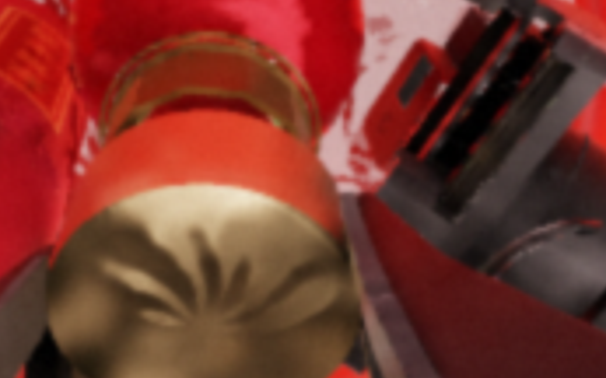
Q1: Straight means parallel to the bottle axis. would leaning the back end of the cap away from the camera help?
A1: no
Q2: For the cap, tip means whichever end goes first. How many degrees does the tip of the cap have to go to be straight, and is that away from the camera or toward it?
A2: 3°, away from the camera
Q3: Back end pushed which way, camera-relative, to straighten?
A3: Toward the camera.
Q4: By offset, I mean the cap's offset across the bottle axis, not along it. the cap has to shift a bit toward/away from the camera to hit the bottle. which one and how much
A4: away, 2 mm
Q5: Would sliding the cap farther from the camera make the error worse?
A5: No
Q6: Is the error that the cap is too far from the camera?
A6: No
